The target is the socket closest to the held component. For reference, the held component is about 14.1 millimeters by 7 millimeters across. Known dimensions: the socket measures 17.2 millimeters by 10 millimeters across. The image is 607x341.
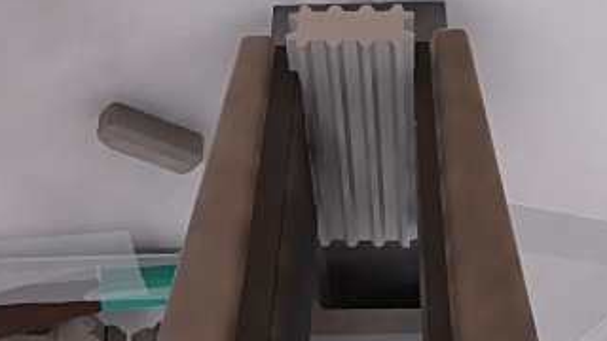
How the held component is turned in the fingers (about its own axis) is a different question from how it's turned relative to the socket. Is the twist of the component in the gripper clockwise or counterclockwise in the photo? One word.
clockwise

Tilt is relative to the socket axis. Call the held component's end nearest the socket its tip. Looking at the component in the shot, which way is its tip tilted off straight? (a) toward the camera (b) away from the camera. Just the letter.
a

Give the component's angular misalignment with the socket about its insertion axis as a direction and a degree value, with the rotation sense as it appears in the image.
clockwise 2.2 deg
